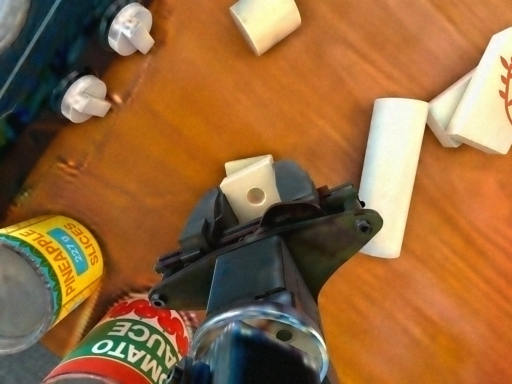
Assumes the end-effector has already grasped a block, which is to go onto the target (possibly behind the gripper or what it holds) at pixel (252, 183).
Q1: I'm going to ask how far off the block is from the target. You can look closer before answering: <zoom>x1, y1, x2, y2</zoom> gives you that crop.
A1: <zoom>200, 110, 340, 250</zoom>
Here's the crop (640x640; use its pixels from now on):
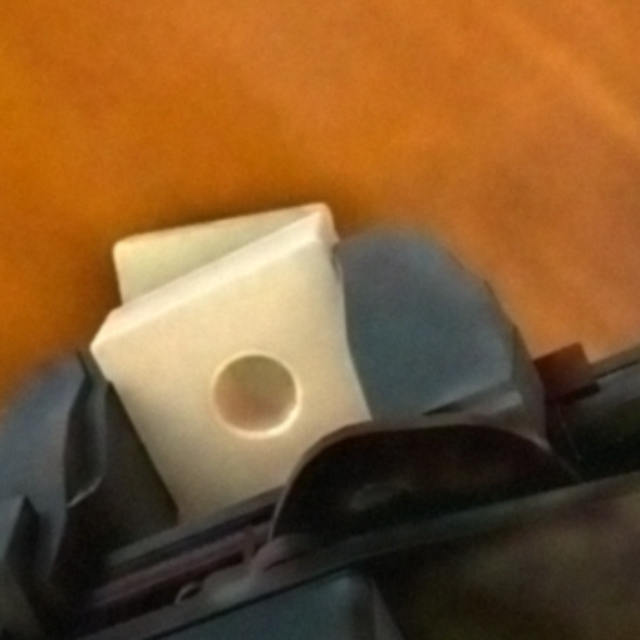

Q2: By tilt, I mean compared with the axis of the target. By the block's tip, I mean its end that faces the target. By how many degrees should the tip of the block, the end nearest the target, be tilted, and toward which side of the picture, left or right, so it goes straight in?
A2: 3° to the left

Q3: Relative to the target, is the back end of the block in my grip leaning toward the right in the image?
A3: No

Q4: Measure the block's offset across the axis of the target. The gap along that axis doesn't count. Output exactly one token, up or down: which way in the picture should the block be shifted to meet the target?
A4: up

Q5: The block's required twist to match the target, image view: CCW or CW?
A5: CW

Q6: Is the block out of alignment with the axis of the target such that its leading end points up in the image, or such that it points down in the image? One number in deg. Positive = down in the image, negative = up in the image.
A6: -10

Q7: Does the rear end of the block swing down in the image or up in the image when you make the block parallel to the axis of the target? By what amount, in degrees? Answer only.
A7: up, 10°

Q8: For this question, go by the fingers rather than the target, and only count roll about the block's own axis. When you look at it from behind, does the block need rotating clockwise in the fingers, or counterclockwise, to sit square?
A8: clockwise

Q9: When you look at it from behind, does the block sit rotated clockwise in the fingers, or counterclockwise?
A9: counterclockwise

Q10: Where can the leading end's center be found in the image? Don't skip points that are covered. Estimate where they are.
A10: [266, 360]

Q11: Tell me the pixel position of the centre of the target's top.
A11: [239, 335]

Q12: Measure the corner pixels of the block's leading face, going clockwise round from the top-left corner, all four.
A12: [106, 312], [323, 207], [425, 408], [212, 503]

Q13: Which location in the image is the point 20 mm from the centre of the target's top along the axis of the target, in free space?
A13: [232, 355]

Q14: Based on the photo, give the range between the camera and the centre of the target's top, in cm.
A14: 20.6 cm

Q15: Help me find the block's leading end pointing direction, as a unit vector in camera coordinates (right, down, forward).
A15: [0.08, -0.32, 0.94]

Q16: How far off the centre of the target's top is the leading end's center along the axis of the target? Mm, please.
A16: Unclear when looking along the axis: probably 0 to 17 mm. A look from the side would settle it.

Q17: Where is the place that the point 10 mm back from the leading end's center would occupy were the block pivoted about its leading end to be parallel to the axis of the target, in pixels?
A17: [263, 371]
